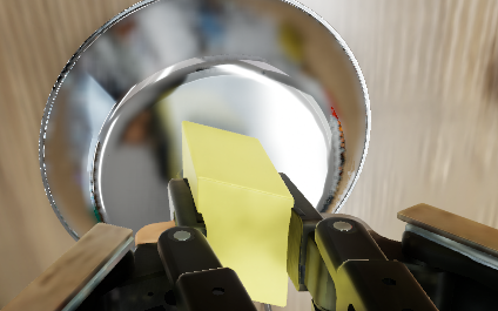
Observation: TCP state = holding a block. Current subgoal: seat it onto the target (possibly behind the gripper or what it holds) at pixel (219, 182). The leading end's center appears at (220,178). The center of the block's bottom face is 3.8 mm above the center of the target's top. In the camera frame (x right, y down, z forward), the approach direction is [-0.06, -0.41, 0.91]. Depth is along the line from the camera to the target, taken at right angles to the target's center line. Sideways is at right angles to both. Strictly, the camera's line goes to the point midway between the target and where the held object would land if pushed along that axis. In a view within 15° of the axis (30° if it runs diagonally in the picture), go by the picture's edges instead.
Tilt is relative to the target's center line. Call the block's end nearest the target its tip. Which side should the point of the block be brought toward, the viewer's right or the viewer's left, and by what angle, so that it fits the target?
The viewer's left, 3.6°
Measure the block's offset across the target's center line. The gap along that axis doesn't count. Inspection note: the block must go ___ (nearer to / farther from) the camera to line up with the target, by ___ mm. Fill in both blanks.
Farther from, 3.9 mm
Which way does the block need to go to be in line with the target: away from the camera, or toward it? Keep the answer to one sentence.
It needs to go away from the camera.
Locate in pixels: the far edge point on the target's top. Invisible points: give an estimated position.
(262,267)
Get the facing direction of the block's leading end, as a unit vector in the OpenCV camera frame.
[0.01, -0.42, 0.91]
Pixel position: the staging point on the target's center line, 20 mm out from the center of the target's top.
(234,211)
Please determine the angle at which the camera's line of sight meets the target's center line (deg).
32.6°
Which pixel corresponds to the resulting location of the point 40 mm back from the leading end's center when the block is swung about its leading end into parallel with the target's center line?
(253,244)
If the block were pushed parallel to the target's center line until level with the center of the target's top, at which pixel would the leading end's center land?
(217,173)
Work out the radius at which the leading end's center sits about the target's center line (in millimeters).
4.0 mm
